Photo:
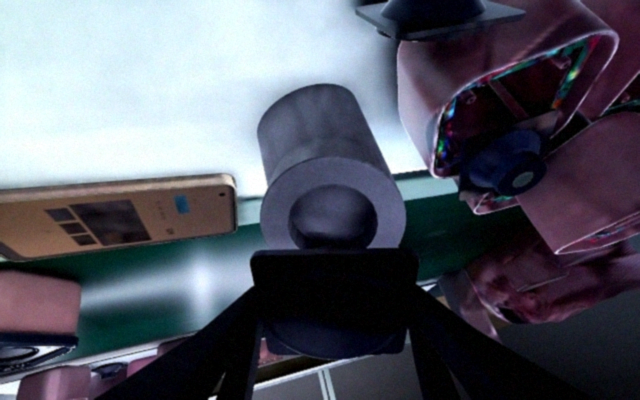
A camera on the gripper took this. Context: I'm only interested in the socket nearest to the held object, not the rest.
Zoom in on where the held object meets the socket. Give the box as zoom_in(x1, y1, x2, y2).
zoom_in(230, 100, 440, 310)
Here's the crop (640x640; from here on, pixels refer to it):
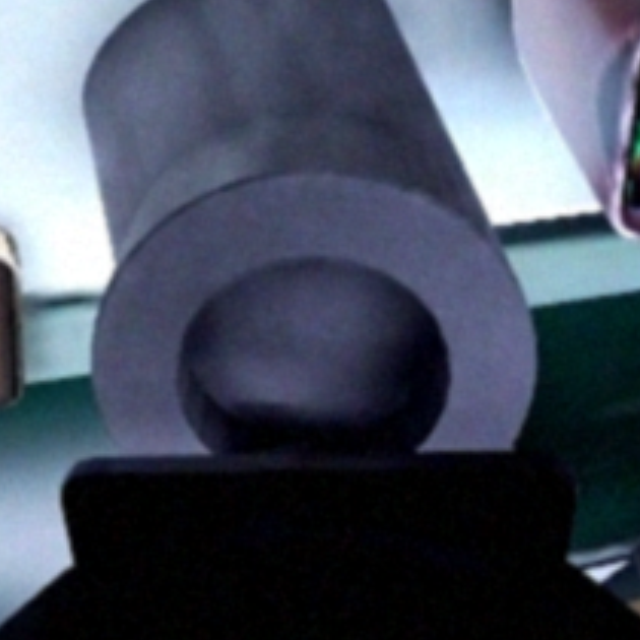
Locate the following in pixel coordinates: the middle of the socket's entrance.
(312, 381)
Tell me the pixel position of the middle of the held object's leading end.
(315, 518)
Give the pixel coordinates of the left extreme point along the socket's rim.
(174, 385)
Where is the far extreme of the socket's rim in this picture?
(315, 491)
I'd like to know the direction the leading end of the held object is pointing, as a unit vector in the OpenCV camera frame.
[0.02, -0.53, 0.85]
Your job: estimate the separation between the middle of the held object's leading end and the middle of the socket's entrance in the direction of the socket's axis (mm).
29.3 mm
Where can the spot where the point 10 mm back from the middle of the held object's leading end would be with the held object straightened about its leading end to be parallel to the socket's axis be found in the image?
(317, 572)
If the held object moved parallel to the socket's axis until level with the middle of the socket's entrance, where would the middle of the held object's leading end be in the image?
(312, 396)
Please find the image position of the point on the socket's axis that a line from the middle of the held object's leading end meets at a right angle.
(316, 501)
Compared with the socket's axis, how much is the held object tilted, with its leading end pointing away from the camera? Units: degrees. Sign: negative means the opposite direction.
-4
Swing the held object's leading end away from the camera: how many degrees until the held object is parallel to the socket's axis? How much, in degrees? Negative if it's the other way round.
4
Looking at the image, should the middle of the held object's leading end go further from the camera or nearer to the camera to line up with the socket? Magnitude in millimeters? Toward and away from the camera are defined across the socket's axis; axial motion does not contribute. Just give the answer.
Nearer, 2.8 mm
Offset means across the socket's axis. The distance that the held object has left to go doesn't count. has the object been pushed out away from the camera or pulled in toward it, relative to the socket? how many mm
pushed out away from the camera, 2.8 mm
